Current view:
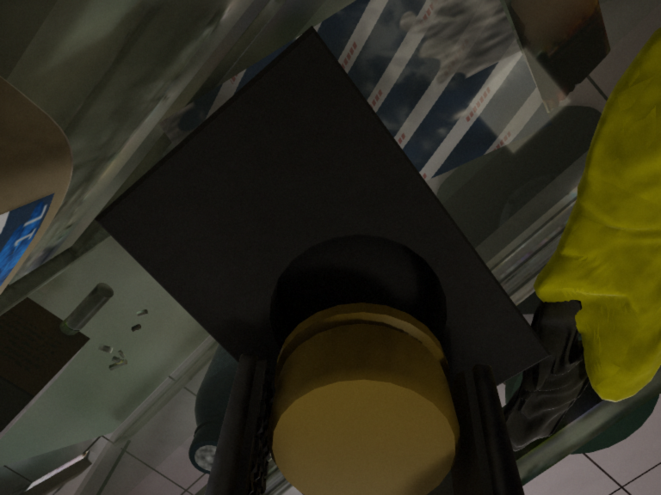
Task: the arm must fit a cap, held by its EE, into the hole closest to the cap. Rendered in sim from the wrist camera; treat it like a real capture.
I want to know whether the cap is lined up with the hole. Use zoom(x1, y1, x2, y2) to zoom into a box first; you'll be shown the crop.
zoom(180, 115, 560, 495)
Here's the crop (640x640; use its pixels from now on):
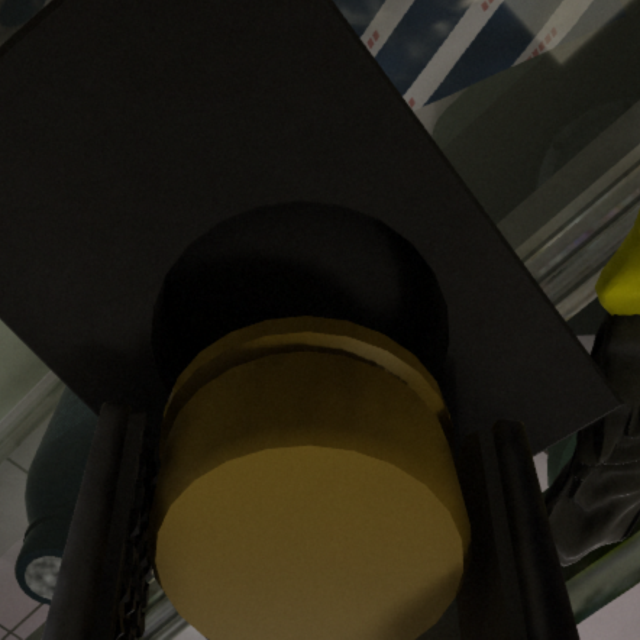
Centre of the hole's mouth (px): (299, 341)
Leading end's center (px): (305, 438)
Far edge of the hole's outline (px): (307, 464)
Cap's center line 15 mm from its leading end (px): (306, 509)
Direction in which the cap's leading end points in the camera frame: [0.05, -0.42, 0.91]
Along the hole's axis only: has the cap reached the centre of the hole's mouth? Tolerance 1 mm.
No
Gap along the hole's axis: 0.5 cm
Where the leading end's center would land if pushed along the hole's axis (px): (304, 418)
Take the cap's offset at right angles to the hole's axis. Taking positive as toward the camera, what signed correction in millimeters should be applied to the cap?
+15 mm
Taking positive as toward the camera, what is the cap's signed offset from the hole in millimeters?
-15 mm
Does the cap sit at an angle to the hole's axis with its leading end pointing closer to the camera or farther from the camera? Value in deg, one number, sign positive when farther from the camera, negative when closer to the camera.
-4
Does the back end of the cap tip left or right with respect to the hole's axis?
Left
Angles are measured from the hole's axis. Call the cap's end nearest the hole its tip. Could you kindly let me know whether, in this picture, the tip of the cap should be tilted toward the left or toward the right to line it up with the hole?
The tip should be tilted toward the left.
